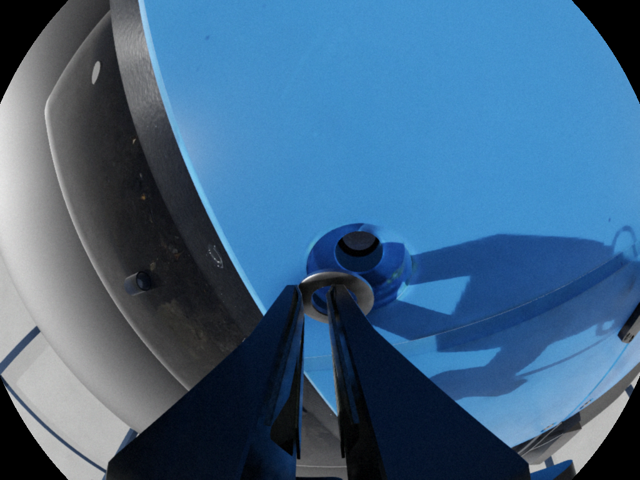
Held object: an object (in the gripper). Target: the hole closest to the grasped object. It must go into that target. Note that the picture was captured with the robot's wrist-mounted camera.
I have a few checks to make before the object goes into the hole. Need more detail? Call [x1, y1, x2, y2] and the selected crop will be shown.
[180, 160, 440, 420]
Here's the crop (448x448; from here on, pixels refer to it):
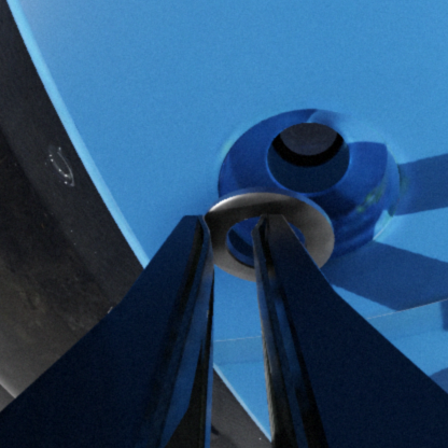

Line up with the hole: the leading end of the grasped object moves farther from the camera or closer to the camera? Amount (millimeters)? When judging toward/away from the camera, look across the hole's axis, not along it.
9.2 mm closer

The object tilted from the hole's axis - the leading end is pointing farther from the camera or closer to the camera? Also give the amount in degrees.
8 deg closer

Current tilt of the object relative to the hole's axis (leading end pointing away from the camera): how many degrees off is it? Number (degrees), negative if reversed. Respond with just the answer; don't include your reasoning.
-8

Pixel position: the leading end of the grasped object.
(266, 236)

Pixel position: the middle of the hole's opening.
(309, 195)

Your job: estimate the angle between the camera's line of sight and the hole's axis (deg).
34

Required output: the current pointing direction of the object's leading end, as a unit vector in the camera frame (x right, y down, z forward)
[0.12, -0.55, 0.82]

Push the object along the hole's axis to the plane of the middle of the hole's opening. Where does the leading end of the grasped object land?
(267, 226)
